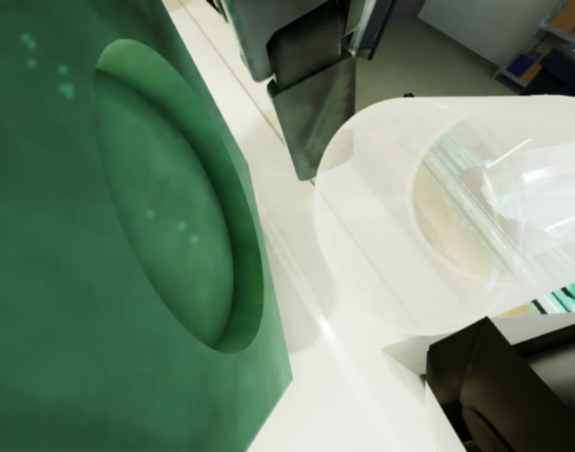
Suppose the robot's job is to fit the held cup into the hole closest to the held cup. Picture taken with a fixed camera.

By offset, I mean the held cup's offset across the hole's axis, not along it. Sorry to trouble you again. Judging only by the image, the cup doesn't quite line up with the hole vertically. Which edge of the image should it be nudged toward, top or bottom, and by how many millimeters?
Top, 16 mm
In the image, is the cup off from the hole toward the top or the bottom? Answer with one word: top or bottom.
bottom
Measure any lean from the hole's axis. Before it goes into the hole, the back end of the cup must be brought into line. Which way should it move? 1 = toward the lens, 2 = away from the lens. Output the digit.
1
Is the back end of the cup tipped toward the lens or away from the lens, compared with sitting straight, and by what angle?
Away from the lens, 25°
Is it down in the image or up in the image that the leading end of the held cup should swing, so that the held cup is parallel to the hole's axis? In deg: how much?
down, 7°
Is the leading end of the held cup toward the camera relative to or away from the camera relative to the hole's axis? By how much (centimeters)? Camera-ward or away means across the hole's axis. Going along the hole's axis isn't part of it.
away, 1.0 cm
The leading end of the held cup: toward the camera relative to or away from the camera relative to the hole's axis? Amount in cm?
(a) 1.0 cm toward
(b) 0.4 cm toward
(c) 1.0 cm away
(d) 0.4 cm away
c
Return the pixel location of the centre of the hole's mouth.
(220, 203)
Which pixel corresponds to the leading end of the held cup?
(363, 223)
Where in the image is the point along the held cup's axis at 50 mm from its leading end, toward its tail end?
(477, 200)
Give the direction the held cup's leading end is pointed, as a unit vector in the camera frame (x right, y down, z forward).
[-0.93, 0.17, -0.32]
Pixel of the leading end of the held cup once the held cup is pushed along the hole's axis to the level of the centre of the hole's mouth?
(247, 256)
